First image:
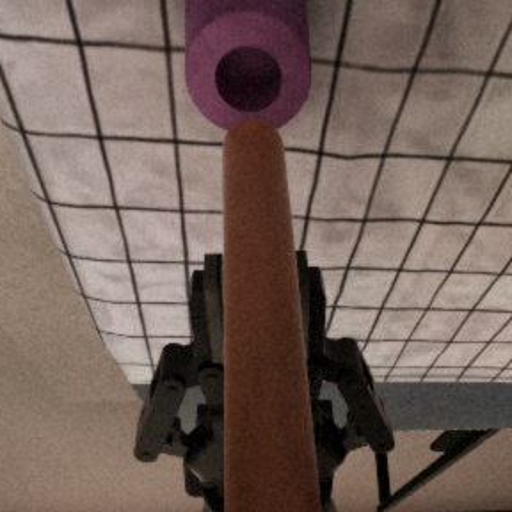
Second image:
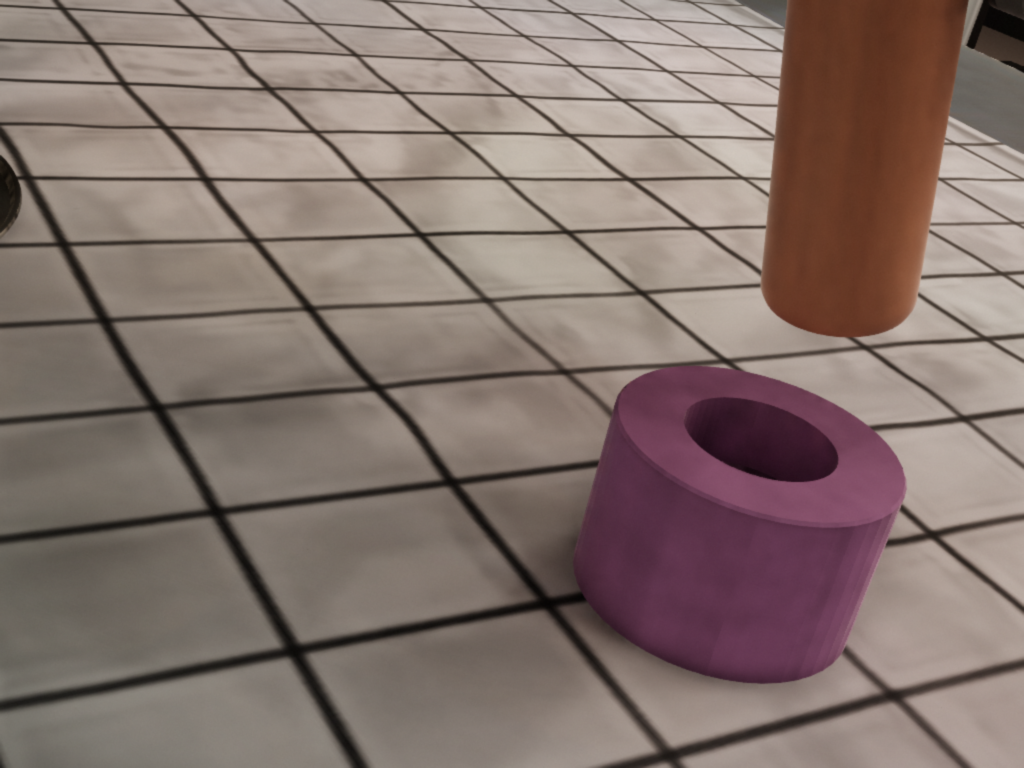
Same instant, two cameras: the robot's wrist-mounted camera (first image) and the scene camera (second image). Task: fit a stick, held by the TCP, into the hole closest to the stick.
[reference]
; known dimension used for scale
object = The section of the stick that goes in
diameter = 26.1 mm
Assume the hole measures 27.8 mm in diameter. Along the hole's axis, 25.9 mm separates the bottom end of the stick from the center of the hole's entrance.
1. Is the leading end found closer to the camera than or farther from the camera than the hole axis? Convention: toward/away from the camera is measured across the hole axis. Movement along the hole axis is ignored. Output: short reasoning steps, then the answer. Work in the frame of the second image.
The second image: leading end at (836, 299), hole at (760, 437)
The first image: leading end at (253, 150), hole at (248, 80)
Let g be the gap along the axis, d the offset away from the second image's camera, and s the offset to the right in the second image
s ≈ 4.6 mm
In the second image it looks 26.4 mm out along the axis: 0.89 g + 0.45 d = 26.4
In the first image it looks 0.8 mm across the axis (right is positive): 0.62 d - 0.79 s = 0.8
Solving: g = 26.0 mm, d = 7.2 mm
=> Farther
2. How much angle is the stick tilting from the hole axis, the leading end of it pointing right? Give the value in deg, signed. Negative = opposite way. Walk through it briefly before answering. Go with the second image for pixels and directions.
Leading end at (836, 299)
50 mm back along its center line: (876, 17)
If it were straight, that would be at (936, 9)
The difference has a component of 54.1 px left
At about 6.71 px/mm, that's 54.1 / 6.71 = 8.1 mm
Its tail end leans asin(8.1 / 50) = 9° that way, so its leading end points right
=> 9
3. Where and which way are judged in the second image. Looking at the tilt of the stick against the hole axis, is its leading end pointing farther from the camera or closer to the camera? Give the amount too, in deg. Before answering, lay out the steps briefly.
If it were straight, the stick would be seen about 69° from end-on
It's seen about 58° from end-on
Its tail end leans 69 - 58 = 11° closer to the camera, so its leading end points farther from the camera
=> 11° farther
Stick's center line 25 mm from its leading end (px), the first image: (254, 185)
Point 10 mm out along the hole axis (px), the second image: (777, 388)
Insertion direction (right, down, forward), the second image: [-0.20, 0.87, 0.46]
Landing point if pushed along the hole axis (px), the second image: (792, 428)
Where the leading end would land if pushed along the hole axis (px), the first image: (251, 100)
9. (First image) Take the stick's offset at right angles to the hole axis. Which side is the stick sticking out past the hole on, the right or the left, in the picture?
right
